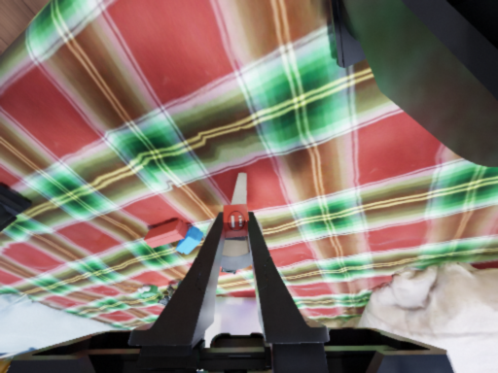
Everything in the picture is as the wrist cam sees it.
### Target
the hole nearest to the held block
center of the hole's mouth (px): (234, 230)
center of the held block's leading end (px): (236, 228)
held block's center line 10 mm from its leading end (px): (236, 219)
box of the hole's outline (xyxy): [221, 221, 246, 240]
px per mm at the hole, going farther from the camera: 1.0
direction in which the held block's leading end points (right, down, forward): [0.00, 0.78, 0.62]
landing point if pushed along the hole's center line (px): (236, 232)
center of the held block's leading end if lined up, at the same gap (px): (234, 226)

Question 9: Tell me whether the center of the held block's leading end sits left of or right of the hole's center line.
right

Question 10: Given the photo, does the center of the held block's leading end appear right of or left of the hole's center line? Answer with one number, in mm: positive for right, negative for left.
1.6

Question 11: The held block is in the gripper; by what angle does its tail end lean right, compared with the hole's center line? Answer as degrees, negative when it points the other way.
1

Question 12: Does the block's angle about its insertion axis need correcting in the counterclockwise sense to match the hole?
No.
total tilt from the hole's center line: 1°
